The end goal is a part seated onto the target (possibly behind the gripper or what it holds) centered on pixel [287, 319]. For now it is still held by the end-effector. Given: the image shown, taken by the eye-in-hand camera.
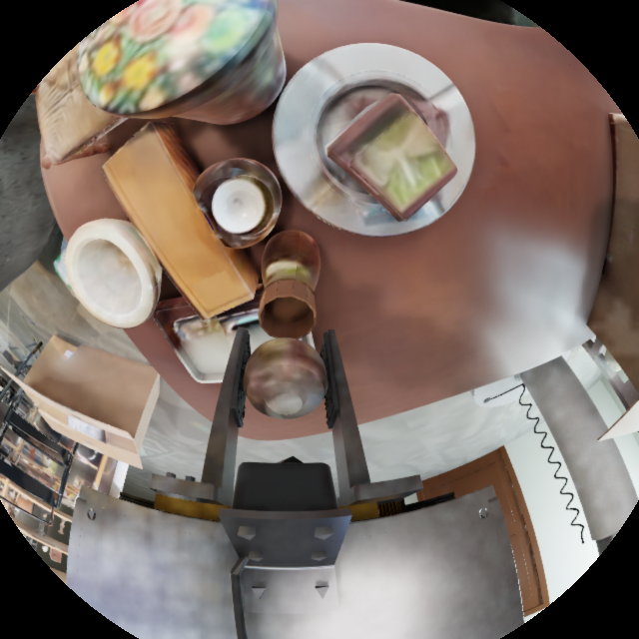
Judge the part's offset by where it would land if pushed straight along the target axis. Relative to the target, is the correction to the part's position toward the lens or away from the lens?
Toward the lens

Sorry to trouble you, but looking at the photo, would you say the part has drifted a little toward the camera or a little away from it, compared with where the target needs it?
away

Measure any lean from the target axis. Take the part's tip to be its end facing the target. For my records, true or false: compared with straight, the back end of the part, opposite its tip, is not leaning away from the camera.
True
